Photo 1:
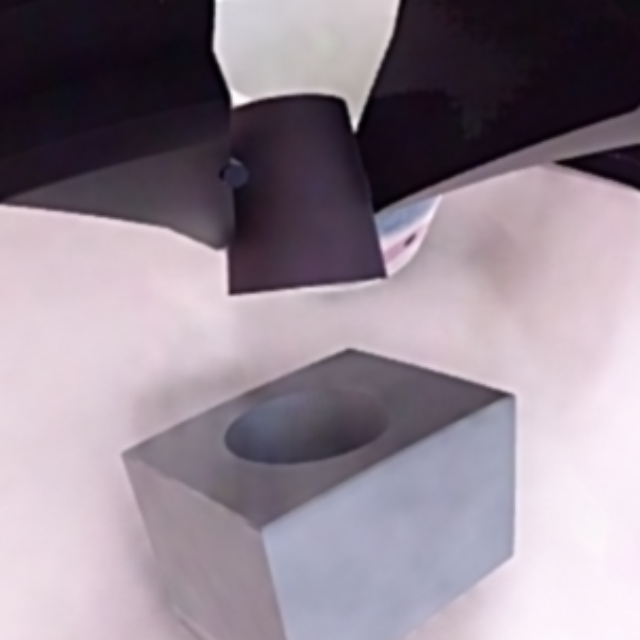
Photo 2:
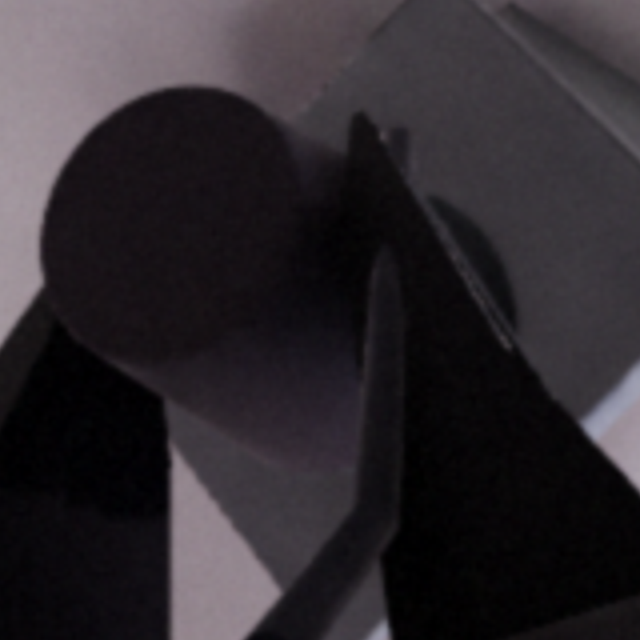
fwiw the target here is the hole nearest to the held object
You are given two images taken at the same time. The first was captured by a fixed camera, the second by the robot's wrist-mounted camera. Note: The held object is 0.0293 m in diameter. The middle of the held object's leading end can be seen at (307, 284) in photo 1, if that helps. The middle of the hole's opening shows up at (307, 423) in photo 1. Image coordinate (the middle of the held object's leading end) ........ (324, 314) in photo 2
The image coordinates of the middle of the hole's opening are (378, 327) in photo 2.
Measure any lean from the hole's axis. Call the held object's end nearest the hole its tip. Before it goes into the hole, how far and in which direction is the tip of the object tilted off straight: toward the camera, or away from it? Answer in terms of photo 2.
2° away from the camera
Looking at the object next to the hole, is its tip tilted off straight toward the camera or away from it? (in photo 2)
Its tip is tilted off away from the camera.
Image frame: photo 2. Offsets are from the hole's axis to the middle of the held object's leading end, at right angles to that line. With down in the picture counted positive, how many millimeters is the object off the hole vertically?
-2 mm
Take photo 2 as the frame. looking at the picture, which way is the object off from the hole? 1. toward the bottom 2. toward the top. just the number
2
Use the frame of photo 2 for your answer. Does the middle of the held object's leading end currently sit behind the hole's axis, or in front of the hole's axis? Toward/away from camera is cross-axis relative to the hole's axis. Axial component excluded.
in front
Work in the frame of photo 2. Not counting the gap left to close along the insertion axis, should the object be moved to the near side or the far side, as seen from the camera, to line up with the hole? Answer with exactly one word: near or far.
far
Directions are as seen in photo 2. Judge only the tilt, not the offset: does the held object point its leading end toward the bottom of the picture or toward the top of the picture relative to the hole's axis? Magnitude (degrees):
down, 12°
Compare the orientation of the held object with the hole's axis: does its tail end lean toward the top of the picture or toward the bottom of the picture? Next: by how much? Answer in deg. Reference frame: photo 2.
up, 12°
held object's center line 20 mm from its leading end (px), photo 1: (294, 181)
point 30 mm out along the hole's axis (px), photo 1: (282, 280)
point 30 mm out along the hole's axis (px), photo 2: (276, 333)
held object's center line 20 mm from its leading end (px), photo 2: (242, 265)
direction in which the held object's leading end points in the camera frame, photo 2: [0.29, 0.42, 0.86]
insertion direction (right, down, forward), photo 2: [0.32, 0.22, 0.92]
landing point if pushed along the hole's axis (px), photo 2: (412, 311)
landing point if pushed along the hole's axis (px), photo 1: (328, 417)
